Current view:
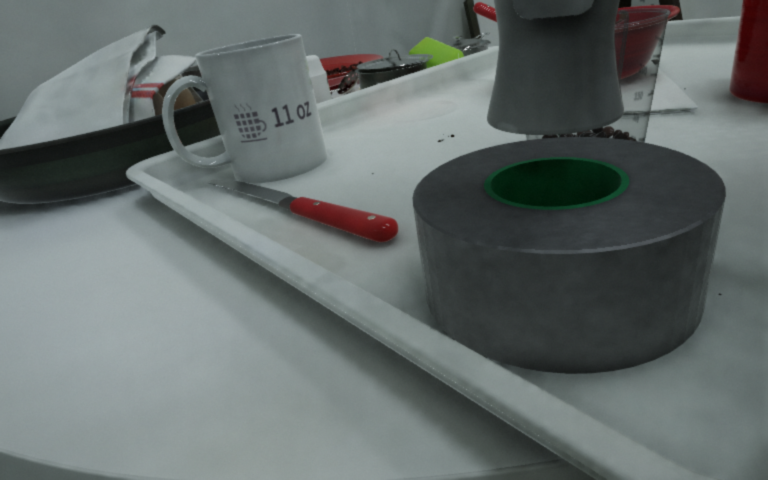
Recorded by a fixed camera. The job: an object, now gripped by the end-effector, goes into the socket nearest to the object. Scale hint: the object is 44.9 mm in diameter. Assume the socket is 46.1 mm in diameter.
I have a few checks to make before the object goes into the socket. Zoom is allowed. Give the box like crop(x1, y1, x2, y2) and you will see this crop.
crop(400, 0, 720, 320)
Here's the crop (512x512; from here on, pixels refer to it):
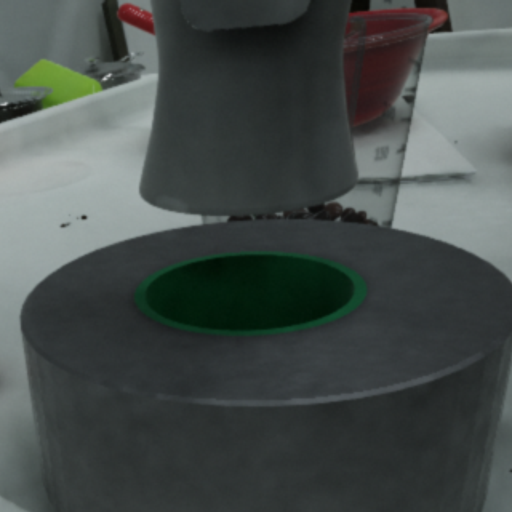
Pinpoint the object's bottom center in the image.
(243, 185)
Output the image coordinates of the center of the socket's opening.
(245, 288)
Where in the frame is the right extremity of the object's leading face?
(357, 179)
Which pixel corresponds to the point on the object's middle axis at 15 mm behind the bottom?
(245, 114)
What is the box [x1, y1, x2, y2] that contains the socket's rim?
[144, 254, 354, 330]
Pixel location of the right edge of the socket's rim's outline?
(353, 285)
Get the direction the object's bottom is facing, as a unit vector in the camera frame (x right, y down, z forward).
[0.14, 0.87, 0.47]
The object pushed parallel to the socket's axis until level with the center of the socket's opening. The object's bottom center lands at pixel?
(243, 289)
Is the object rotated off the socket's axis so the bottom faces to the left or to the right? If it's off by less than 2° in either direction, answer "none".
none
